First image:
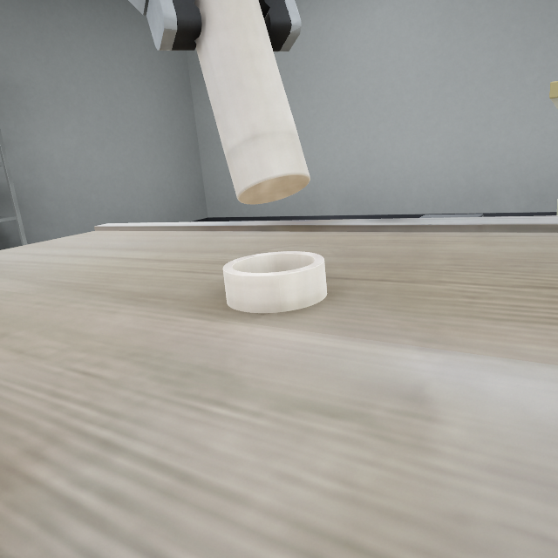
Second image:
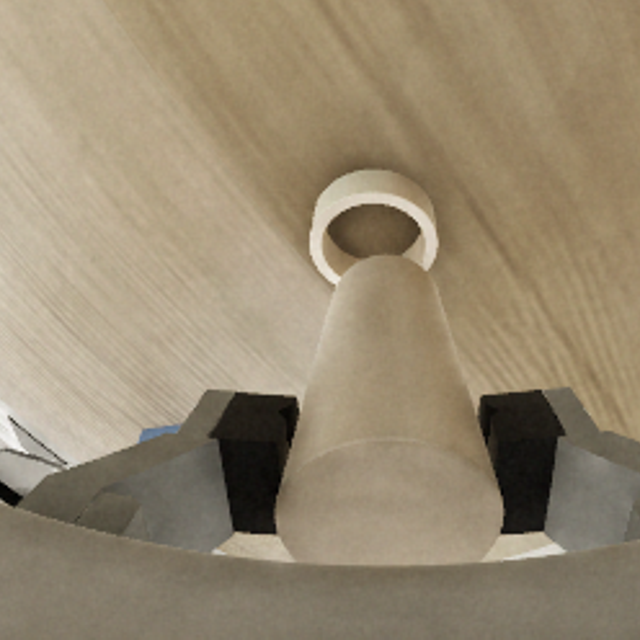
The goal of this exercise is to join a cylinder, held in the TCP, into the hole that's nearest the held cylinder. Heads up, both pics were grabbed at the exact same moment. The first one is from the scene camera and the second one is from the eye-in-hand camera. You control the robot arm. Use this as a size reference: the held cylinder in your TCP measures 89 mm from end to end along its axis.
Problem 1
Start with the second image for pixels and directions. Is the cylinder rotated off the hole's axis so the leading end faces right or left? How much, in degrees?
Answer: 1° right
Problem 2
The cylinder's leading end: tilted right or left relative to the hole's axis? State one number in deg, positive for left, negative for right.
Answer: -1
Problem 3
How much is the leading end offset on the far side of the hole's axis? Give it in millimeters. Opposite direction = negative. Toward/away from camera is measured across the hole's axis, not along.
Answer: -0.9
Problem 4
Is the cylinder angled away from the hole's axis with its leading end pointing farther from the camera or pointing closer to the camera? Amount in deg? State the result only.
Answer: 23° farther
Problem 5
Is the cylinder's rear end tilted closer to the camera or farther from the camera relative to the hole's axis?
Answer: Closer
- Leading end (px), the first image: [274, 190]
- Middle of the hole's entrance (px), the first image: [273, 262]
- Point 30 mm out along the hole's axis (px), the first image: [266, 185]
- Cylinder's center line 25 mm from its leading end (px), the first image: [257, 130]
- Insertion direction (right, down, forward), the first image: [0.09, 0.96, 0.25]
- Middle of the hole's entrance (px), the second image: [373, 247]
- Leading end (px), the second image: [385, 305]
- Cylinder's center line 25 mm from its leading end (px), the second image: [385, 342]
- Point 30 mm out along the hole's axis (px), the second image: [371, 313]
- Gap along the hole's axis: 27.6 mm
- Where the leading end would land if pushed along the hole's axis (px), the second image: [385, 245]
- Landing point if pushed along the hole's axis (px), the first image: [280, 260]
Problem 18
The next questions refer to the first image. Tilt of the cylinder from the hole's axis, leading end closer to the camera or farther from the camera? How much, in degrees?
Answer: 21° closer
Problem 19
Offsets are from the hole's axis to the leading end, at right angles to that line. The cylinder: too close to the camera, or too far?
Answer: Too far
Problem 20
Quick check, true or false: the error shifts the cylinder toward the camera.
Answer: False
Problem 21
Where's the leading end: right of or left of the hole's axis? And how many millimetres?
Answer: 3.0 mm right
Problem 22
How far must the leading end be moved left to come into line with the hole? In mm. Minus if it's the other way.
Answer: 3.0
